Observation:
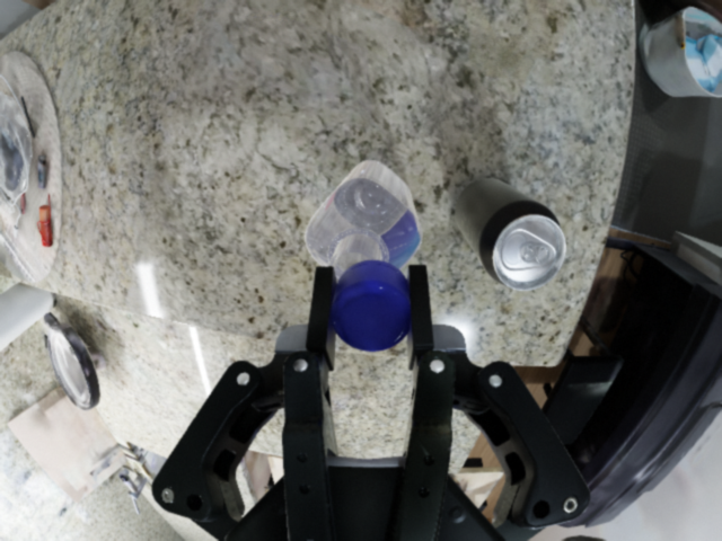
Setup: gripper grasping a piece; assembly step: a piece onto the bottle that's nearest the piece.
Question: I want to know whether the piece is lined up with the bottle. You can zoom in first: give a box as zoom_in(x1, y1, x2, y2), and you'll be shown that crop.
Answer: zoom_in(300, 210, 460, 370)
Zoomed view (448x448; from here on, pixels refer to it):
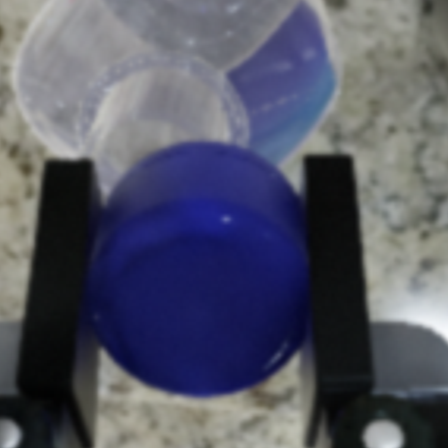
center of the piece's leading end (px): (204, 236)
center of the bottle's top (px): (150, 179)
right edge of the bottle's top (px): (224, 192)
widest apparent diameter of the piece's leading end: 206 px
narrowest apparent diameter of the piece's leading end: 182 px
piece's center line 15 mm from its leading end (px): (201, 286)
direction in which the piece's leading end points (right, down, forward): [0.06, -0.40, 0.92]
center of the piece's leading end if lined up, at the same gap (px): (138, 231)
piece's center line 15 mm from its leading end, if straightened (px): (198, 288)
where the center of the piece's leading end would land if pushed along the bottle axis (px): (209, 183)
